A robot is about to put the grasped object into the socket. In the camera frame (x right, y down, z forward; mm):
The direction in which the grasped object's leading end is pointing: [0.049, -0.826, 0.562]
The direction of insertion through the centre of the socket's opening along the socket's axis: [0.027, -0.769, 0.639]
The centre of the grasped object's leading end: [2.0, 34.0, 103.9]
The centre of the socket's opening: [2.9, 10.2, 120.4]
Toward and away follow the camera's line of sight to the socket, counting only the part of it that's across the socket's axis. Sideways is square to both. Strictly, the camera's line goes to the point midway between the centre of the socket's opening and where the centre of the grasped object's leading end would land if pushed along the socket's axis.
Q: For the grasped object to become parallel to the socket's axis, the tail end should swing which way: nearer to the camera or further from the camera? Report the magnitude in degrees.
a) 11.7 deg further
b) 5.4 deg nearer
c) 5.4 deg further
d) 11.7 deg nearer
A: b
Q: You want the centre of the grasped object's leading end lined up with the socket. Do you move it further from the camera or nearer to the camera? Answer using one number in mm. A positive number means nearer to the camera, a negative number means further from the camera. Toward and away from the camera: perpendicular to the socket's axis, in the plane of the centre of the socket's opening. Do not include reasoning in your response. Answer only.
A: +2.5
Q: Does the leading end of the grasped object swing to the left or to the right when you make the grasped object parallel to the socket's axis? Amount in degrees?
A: Left, 1.4 deg
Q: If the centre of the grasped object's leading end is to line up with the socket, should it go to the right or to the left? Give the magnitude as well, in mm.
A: Right, 0.2 mm
